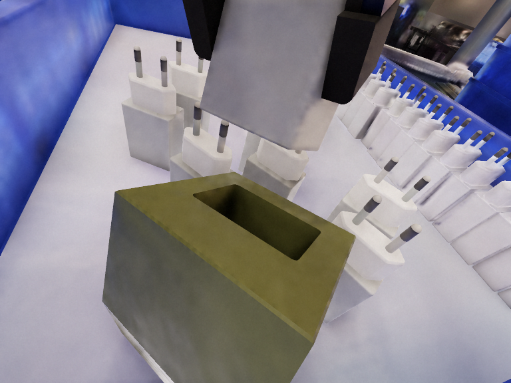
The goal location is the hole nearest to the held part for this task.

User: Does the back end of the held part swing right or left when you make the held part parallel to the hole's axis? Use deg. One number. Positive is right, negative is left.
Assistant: -1
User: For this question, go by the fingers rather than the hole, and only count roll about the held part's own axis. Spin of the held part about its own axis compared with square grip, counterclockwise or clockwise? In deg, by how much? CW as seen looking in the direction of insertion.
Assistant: clockwise, 8°
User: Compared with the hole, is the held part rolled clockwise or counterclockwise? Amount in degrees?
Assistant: clockwise, 5°
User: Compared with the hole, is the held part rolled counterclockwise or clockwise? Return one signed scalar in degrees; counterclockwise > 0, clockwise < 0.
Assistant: -5
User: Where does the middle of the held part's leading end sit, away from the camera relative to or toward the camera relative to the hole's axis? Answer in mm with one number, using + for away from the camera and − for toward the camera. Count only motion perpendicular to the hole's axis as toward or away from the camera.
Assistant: 4.2
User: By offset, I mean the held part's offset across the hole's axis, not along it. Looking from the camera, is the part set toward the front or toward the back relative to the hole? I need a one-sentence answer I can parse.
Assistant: It is set toward the back.
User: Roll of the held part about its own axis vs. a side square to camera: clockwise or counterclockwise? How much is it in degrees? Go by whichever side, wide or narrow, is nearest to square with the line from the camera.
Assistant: clockwise, 34°
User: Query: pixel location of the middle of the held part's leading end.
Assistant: [258, 130]
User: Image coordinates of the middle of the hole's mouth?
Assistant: [259, 213]
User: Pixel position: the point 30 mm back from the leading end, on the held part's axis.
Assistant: [292, 30]
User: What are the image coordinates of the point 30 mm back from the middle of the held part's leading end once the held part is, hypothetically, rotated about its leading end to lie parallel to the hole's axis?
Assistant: [291, 30]
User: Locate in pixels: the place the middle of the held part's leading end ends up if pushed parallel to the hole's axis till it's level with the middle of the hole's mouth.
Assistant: [235, 200]
